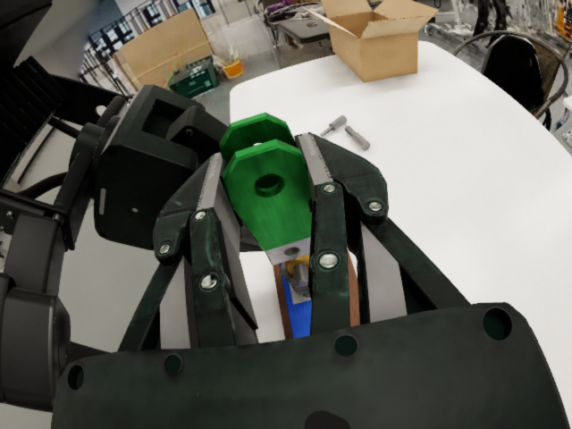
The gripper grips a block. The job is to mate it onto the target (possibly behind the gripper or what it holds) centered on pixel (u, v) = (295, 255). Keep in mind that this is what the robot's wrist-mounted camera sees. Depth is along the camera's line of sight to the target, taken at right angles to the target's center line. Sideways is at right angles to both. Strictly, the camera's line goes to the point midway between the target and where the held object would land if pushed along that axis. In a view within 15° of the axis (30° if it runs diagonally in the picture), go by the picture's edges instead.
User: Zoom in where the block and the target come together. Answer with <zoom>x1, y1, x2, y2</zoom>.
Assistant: <zoom>240, 200, 340, 300</zoom>
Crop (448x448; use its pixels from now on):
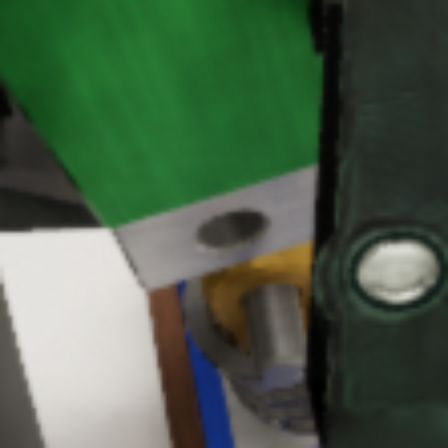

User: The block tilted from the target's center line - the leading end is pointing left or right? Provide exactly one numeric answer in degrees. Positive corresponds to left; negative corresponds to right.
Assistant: 5
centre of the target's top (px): [250, 249]
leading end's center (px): [222, 201]
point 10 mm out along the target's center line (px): [233, 218]
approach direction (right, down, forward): [0.26, 0.55, 0.80]
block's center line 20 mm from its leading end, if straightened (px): [180, 124]
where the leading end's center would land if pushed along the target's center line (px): [248, 248]
